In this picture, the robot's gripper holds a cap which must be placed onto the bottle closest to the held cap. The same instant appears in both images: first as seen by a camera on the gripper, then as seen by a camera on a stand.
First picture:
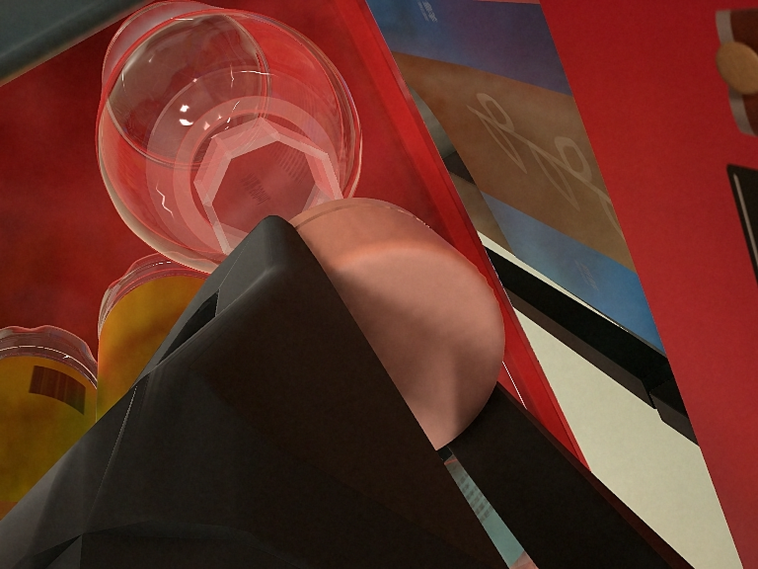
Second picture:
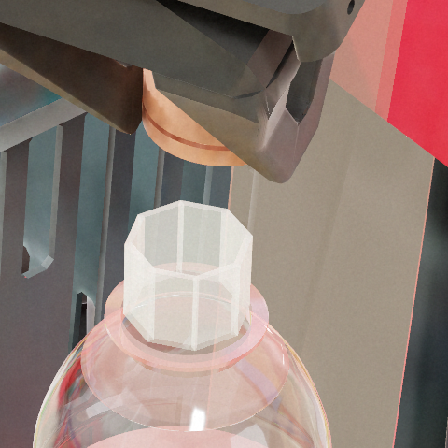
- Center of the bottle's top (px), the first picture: (275, 203)
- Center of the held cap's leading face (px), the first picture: (351, 303)
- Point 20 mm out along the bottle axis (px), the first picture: (299, 235)
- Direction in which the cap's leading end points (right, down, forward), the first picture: [-0.28, -0.32, 0.91]
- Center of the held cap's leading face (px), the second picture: (223, 116)
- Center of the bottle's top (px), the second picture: (188, 240)
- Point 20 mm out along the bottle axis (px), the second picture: (191, 156)
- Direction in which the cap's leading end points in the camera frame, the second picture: [-0.02, 0.77, 0.64]
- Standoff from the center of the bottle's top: 33.3 mm
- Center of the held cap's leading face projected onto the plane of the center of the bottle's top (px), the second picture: (217, 258)
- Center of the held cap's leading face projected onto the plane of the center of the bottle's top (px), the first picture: (301, 237)
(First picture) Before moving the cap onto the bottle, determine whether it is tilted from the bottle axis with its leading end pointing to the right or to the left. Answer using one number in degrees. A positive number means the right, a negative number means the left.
0
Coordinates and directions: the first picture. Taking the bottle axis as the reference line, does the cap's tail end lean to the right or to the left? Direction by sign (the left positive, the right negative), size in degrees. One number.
0
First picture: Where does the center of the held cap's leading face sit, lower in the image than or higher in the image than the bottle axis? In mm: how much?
Lower, 6.3 mm
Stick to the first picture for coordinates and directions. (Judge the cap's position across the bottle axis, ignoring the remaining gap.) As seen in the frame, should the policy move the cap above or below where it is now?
Above
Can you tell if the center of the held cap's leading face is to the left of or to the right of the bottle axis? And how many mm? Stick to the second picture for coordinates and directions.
Right, 5.6 mm
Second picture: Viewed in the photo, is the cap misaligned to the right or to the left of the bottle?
Right
